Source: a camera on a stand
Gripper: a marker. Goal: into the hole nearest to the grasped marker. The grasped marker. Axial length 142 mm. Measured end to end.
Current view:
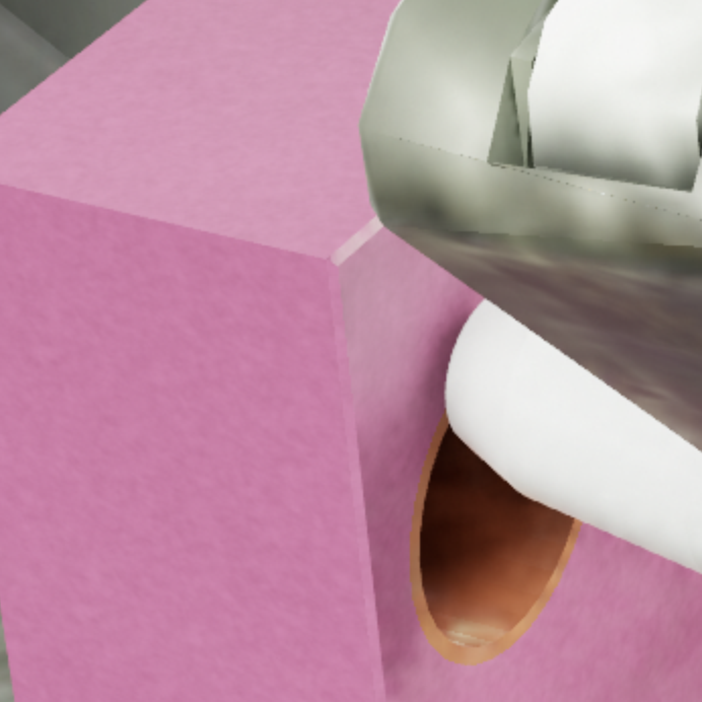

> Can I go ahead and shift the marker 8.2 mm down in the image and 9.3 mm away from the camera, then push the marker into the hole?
Not yet. Swing the marker's back end 2° up in the image, pivoting on its leading end. Then make that move, and guide it straight in.
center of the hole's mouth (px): (504, 494)
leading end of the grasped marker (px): (482, 363)
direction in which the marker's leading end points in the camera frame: [-0.85, -0.27, 0.44]
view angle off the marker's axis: 63°
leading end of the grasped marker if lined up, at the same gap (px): (518, 498)
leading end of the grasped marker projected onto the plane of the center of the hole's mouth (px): (469, 359)
